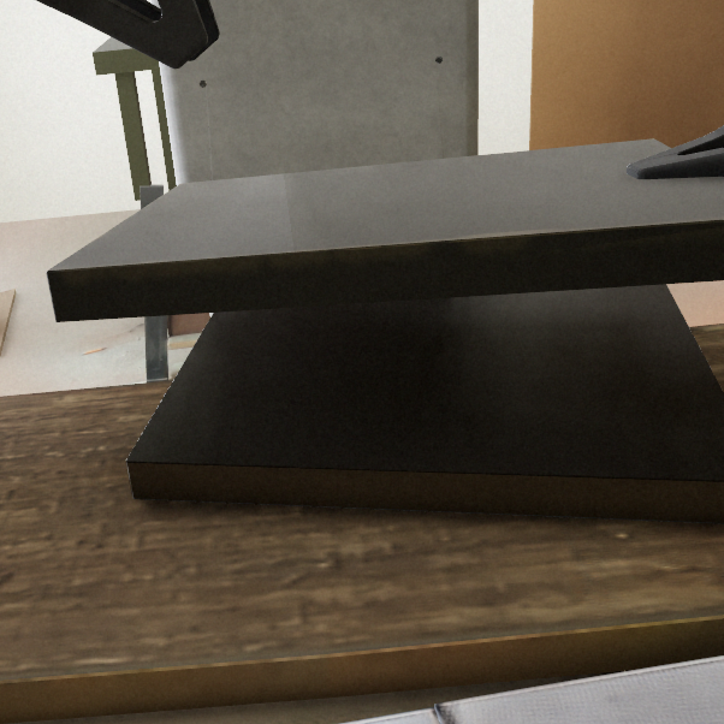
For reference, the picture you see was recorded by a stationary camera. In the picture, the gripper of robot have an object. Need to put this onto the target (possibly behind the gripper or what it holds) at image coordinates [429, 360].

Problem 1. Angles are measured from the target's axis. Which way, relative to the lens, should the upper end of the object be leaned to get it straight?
Toward the lens
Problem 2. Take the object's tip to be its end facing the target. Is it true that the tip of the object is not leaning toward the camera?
No
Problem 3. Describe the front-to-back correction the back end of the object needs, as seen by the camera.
Leaning toward the camera
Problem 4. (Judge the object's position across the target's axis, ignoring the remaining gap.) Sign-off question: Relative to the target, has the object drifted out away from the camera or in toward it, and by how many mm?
Out away from the camera, 5 mm
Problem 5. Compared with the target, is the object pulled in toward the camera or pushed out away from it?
Pushed out
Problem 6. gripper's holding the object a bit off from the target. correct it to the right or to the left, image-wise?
to the right
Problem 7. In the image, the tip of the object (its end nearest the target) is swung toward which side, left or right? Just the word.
right
